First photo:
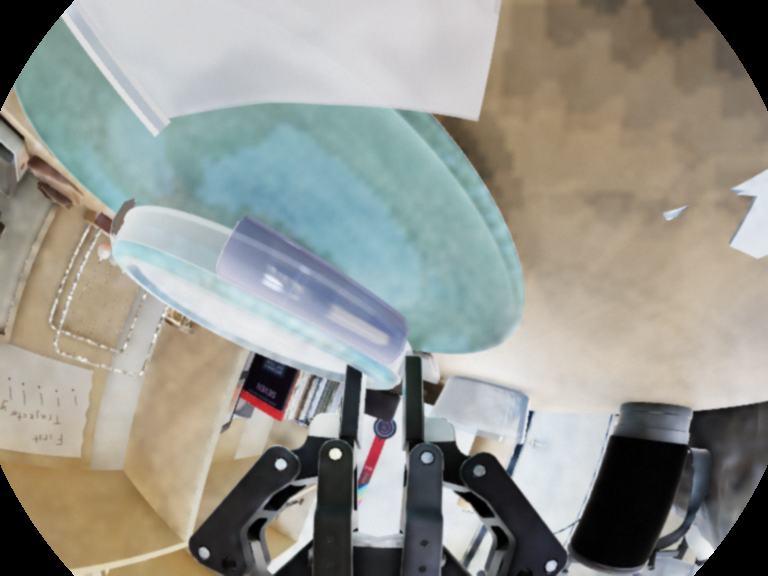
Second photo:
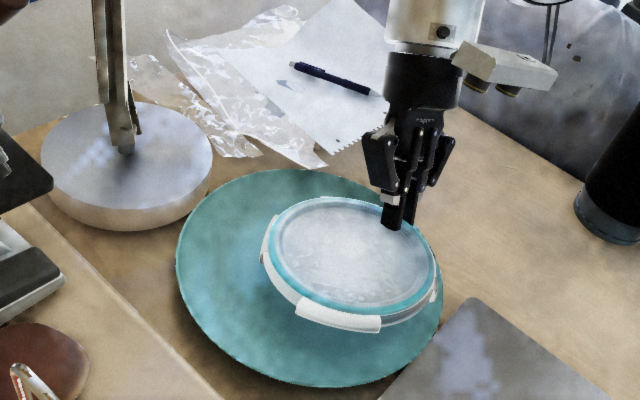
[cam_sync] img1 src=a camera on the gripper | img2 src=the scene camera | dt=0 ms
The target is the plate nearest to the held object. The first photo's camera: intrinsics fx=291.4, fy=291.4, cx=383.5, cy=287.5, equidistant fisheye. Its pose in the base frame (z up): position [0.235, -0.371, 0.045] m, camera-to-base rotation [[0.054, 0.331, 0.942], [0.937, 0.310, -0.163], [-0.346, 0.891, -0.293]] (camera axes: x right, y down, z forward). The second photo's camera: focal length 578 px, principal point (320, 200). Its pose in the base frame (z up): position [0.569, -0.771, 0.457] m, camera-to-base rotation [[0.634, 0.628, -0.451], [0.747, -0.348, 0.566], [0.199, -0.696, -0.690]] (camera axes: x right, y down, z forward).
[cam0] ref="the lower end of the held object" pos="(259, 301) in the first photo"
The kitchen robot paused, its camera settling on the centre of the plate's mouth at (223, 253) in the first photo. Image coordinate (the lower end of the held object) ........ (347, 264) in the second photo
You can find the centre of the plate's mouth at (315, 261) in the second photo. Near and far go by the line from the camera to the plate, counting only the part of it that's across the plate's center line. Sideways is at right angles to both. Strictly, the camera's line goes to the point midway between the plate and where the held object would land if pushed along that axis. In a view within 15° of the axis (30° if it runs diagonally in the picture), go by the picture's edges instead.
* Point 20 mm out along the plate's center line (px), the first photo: (205, 288)
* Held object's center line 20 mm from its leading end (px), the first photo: (244, 334)
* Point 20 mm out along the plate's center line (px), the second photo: (319, 248)
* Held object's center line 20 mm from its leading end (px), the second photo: (351, 248)
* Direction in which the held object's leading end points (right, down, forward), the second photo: [-0.17, 0.79, 0.59]
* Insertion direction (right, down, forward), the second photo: [-0.20, 0.70, 0.69]
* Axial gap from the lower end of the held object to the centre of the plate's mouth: 12 mm
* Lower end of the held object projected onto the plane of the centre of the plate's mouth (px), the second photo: (344, 271)
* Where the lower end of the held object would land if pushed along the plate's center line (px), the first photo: (269, 280)
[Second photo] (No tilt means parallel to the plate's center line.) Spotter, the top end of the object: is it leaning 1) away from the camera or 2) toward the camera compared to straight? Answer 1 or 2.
1
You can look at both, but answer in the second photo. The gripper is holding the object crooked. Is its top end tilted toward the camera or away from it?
away
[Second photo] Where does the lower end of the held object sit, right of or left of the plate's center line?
Right
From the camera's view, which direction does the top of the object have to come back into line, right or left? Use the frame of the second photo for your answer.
Right
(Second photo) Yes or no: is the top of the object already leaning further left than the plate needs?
yes
